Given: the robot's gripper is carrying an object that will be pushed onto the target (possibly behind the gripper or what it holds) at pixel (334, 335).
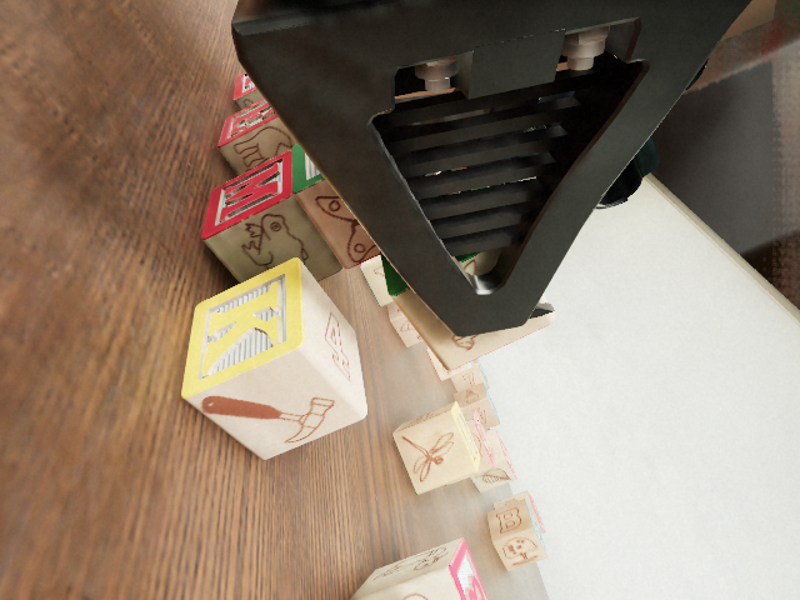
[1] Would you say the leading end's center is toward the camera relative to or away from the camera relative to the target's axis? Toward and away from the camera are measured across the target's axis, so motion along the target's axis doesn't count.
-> Away
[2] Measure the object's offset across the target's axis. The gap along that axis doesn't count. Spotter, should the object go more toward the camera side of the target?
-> Yes
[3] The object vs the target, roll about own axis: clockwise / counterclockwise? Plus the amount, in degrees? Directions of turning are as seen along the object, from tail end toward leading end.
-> 2 degrees clockwise
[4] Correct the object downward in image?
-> Yes
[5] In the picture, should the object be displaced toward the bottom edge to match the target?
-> Yes
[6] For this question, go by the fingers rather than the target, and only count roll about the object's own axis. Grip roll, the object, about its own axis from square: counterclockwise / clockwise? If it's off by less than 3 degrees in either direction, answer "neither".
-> neither
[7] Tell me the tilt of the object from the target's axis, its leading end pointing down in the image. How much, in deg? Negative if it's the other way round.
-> 3
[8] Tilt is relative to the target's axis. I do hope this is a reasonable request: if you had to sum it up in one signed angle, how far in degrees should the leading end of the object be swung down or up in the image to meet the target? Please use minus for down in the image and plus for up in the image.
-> +3°
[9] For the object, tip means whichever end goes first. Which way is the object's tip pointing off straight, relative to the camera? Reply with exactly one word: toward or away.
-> away
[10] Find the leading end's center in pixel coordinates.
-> (409, 298)
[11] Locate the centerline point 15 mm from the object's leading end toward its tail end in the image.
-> (463, 270)
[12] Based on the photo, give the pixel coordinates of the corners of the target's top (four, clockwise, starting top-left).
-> (298, 254), (355, 329), (369, 417), (303, 343)
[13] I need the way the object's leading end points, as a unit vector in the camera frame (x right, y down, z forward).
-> [-0.87, 0.44, 0.21]
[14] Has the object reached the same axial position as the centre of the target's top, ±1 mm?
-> No
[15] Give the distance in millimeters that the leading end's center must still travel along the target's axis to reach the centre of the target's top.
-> 18.7 mm
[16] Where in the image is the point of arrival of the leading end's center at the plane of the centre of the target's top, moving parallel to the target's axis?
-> (343, 327)
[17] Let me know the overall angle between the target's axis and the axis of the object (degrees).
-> 4
